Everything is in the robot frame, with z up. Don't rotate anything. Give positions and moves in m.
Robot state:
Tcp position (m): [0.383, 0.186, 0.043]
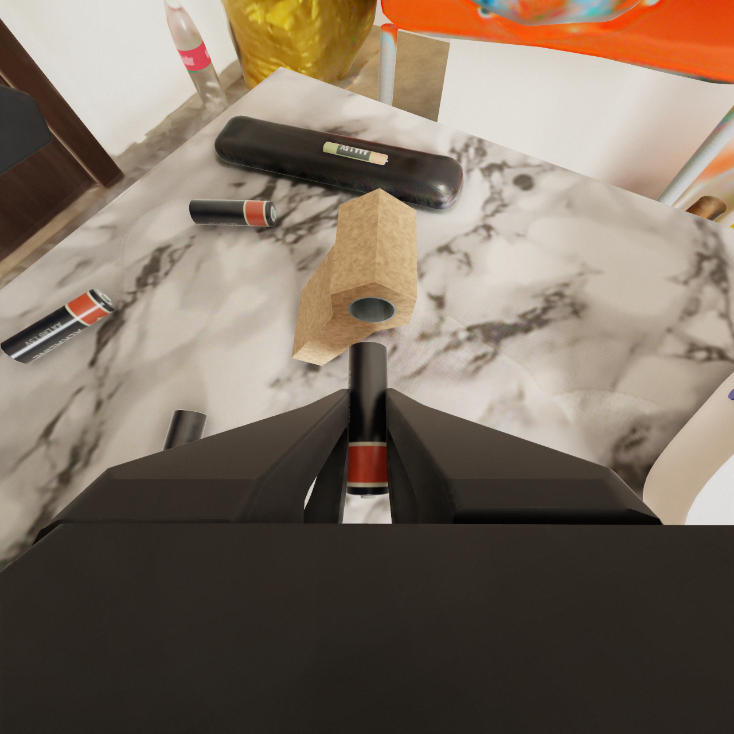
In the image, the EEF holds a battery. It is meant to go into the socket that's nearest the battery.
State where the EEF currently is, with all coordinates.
[0.383, 0.186, 0.043]
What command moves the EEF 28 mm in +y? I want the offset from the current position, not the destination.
[0.000, 0.028, 0.000]
